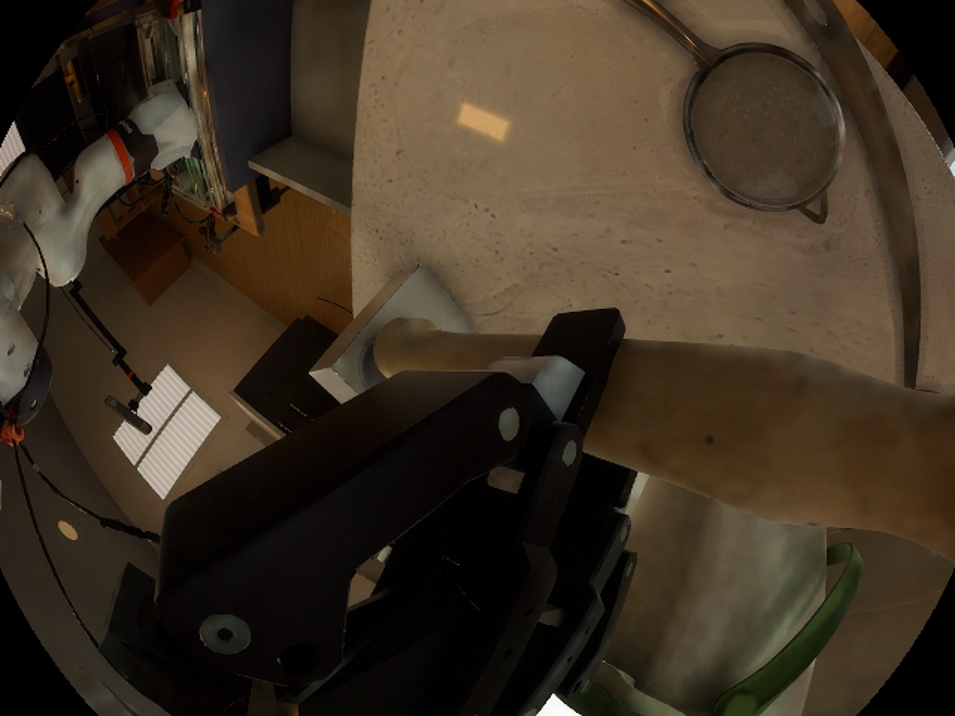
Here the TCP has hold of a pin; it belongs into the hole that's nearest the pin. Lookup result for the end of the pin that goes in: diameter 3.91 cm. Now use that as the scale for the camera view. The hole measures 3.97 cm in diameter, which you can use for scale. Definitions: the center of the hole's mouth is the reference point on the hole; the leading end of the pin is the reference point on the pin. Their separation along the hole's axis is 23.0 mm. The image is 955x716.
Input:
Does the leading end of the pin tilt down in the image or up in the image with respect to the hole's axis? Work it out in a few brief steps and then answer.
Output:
Leading end at [402, 349]
50 mm back along its center line: [445, 359]
If it were straight, that would be at [456, 336]
The difference has a component of 19.9 px down in the image
At about 2.06 px/mm, that's 19.9 / 2.06 = 9.7 mm
Its tail end leans asin(9.7 / 50) = 11° that way, so its leading end points up in the image
=> up

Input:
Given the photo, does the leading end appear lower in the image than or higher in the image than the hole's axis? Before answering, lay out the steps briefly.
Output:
Leading end at [402, 349], hole at [389, 367]
Gap along the axis ≈ 23.0 mm
Pushed straight in, it lands at [383, 353]
Its miss has a component of 14.7 px up in the image
Scale that way ≈ 1.53 px/mm
Offset = 14.7 / 1.53 = 9.6 mm
=> higher

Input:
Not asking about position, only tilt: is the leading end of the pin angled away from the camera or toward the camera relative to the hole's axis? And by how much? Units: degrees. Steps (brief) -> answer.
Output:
Leading end at [402, 349]
50 mm back along its center line: [445, 359]
If it were straight, that would be at [456, 336]
The difference has a component of 13.0 px toward the camera
At about 1.56 px/mm, that's 13.0 / 1.56 = 8.3 mm
Its tail end leans asin(8.3 / 50) = 10° that way, so its leading end points away from the camera
=> 10° away
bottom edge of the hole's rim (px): [395, 396]
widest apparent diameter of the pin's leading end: 64 px
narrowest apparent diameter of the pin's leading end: 56 px
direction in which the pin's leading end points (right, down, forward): [-0.59, -0.12, 0.80]
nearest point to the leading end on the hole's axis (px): [408, 364]
